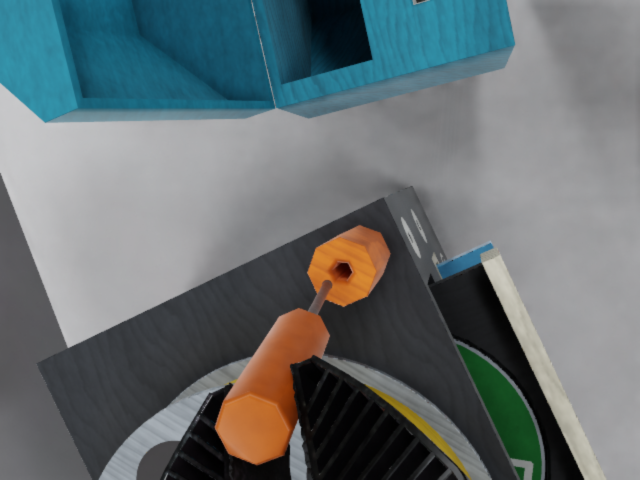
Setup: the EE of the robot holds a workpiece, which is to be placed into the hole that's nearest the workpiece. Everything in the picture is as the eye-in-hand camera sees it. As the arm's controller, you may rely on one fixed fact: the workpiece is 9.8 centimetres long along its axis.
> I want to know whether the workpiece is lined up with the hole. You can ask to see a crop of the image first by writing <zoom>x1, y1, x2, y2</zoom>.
<zoom>270, 230, 370, 330</zoom>
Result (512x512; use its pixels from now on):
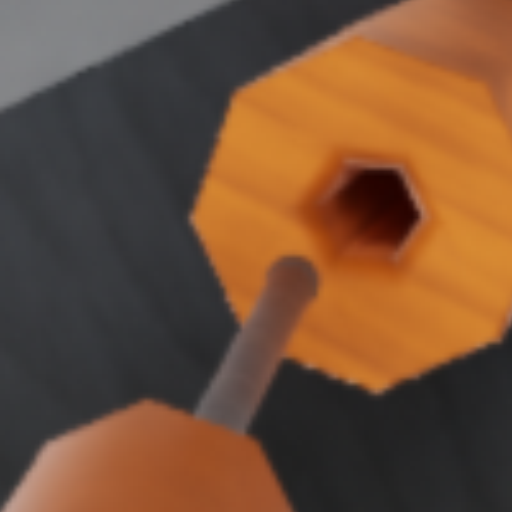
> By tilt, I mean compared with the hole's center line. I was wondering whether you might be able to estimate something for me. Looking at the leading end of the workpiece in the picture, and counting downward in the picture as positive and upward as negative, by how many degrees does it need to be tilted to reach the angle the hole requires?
+6°
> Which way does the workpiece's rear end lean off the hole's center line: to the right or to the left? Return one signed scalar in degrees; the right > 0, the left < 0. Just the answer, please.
3
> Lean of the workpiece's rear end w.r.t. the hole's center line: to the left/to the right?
Right
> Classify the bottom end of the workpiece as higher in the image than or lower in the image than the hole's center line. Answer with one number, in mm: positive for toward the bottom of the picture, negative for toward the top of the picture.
3.6
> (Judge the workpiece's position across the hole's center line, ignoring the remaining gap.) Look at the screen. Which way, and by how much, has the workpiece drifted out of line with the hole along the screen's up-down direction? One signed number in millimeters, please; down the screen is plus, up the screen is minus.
+3.6 mm
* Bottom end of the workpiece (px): [296, 274]
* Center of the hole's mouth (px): [365, 215]
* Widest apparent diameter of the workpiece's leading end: 54 px
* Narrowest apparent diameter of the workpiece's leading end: 51 px
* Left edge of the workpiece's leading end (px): [269, 274]
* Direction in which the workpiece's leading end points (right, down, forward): [0.15, -0.21, 0.97]
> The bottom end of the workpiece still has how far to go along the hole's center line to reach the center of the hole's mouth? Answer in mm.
Can't tell exactly when looking along the axis: roughly 0 to 8 mm. A side view would settle it.
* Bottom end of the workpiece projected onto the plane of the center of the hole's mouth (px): [304, 267]
